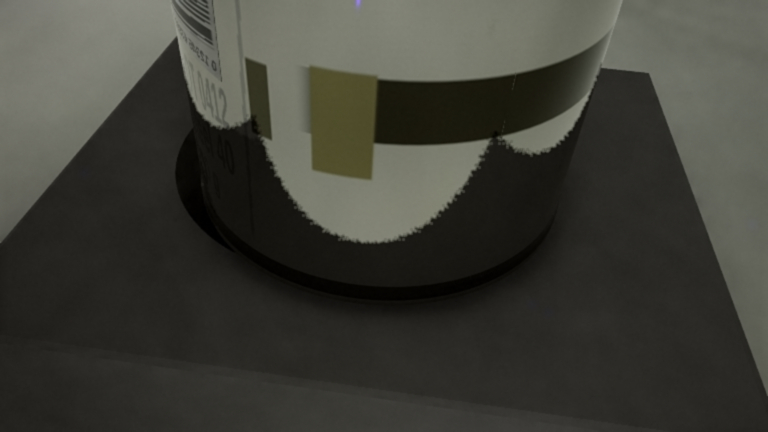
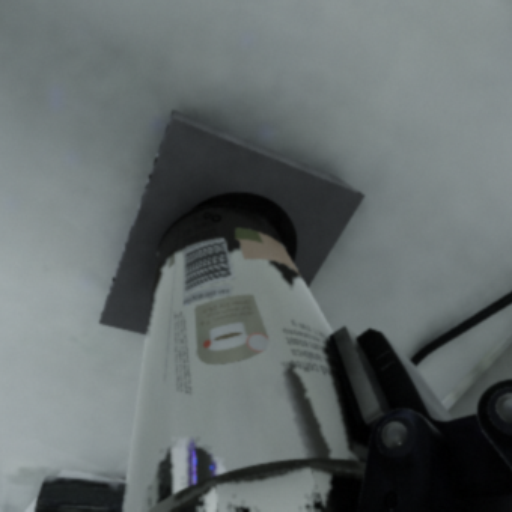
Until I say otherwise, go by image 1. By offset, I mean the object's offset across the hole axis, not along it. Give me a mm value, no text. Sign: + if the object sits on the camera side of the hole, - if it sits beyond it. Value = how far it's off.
7
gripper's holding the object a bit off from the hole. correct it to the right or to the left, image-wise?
to the left
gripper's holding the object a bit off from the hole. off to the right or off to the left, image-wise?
to the right
